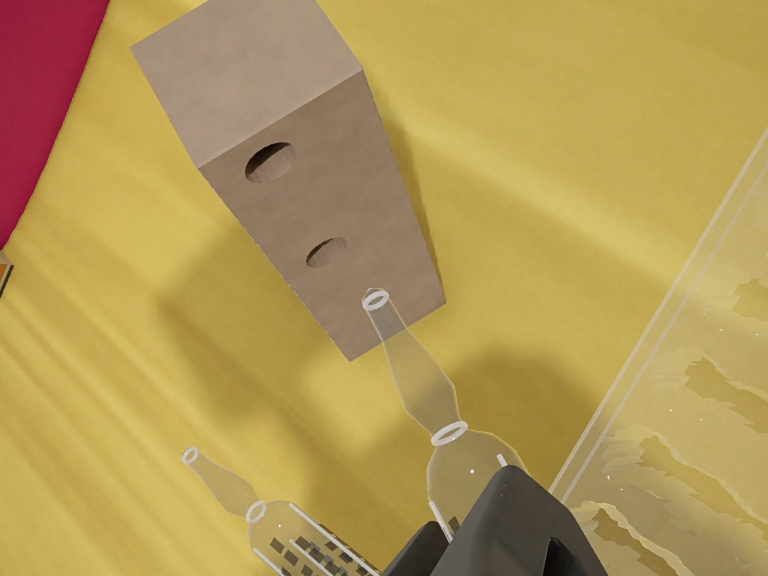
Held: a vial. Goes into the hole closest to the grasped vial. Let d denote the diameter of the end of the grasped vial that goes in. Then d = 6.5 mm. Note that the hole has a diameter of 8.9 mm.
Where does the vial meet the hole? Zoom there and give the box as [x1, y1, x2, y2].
[260, 170, 540, 450]
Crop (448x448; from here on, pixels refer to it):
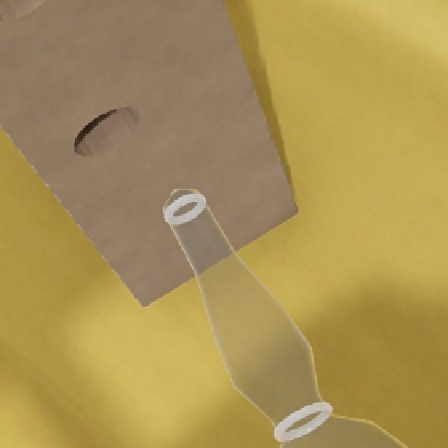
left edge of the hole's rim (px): (74, 151)
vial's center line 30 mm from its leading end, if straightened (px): (306, 403)
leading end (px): (174, 189)

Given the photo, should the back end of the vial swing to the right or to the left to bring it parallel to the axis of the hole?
right

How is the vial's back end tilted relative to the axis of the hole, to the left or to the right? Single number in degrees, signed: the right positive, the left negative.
-2

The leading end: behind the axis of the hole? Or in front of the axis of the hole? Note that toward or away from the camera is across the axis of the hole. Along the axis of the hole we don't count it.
behind

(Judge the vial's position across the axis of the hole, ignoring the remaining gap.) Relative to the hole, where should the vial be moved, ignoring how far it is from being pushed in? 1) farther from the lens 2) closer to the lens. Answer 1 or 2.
2
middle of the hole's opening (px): (107, 132)
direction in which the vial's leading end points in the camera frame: [-0.44, -0.77, 0.46]
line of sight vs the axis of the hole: 62°

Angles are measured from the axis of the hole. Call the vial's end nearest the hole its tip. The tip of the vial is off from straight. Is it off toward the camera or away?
away

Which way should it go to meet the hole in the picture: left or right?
Left
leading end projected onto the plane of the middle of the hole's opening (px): (135, 126)
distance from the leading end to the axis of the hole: 4.0 mm
